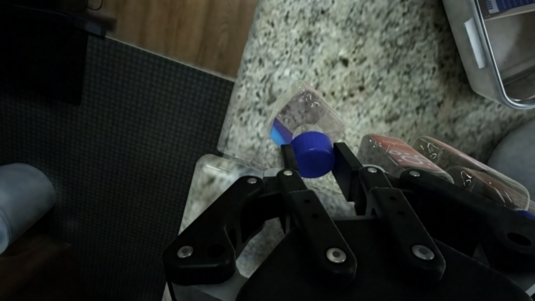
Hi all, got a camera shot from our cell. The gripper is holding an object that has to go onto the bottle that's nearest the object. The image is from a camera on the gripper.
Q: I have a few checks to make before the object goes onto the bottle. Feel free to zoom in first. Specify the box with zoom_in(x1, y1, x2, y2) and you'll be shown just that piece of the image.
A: zoom_in(260, 90, 360, 190)
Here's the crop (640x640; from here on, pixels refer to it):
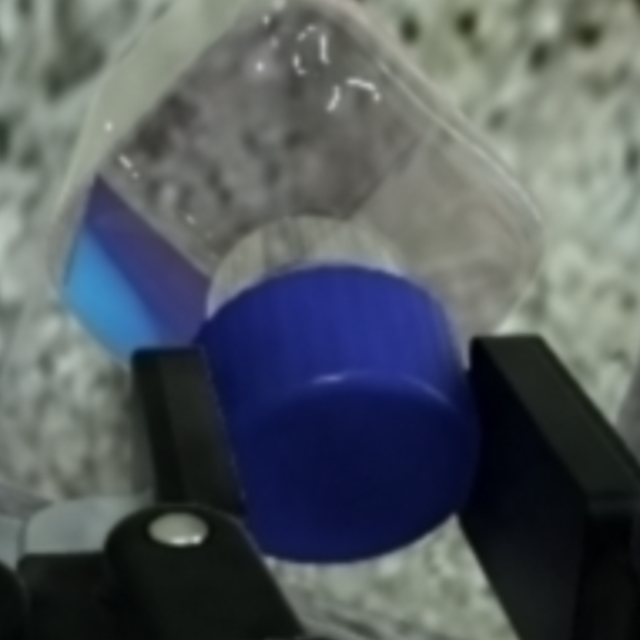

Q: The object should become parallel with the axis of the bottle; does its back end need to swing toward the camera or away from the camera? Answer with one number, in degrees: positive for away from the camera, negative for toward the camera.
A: -25

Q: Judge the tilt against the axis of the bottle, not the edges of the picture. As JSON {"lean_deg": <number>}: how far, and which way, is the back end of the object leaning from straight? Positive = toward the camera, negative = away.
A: {"lean_deg": -25}

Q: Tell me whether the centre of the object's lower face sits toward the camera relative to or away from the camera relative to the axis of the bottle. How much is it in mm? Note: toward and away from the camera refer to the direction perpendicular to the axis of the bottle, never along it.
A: 2.7 mm toward

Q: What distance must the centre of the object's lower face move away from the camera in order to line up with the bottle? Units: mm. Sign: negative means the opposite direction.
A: 2.7
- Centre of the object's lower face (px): [319, 370]
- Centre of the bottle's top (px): [316, 362]
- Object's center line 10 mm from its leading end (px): [332, 434]
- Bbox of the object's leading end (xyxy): [182, 265, 458, 464]
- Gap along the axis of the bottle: 10.6 mm
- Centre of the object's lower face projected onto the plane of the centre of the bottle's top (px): [312, 341]
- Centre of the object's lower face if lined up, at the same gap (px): [323, 392]
